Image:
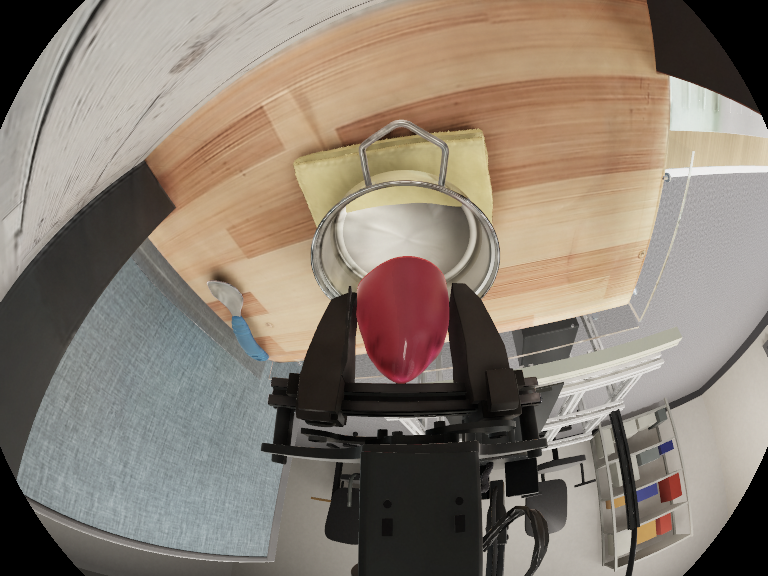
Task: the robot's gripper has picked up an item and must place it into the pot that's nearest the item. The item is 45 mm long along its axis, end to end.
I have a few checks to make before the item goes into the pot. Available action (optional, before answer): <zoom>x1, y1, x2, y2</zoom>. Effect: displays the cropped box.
<zoom>200, 60, 630, 490</zoom>
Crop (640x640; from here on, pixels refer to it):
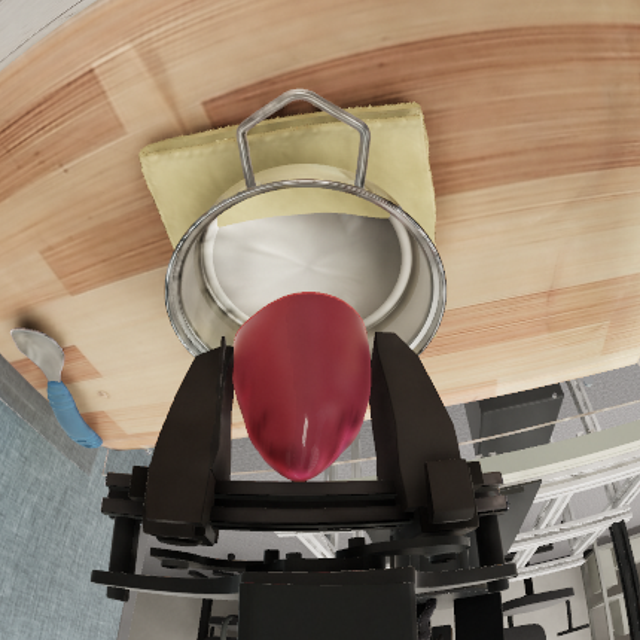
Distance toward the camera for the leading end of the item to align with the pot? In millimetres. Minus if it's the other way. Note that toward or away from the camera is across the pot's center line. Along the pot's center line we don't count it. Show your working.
Leading end at (302, 340), pot at (303, 313)
Gap along the axis ≈ 20.6 mm
Pushed straight in, it lands at (304, 296)
Its miss has a component of 16.6 px toward the camera
Scale that way ≈ 2.2 px/mm
Offset = 16.6 / 2.2 = 7.5 mm
Final answer: -7.5
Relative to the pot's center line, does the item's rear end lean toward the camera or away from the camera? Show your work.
If it were straight, the item would be seen about 46° from end-on
It's seen about 53° from end-on
Its rear end leans 53 - 46 = 7° away from the camera, so its leading end points toward the camera
Final answer: Away
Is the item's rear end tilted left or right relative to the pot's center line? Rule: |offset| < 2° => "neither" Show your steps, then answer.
Leading end at (302, 340)
30 mm back along its center line: (305, 431)
If it were straight, that would be at (298, 424)
The difference has a component of 6.9 px right
At about 3.84 px/mm, that's 6.9 / 3.84 = 1.8 mm
Its rear end leans asin(1.8 / 30) = 3° that way, so its leading end points left
Final answer: Right
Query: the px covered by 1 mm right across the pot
2.9
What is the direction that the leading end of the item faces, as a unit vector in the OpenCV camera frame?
[0.01, -0.80, 0.60]
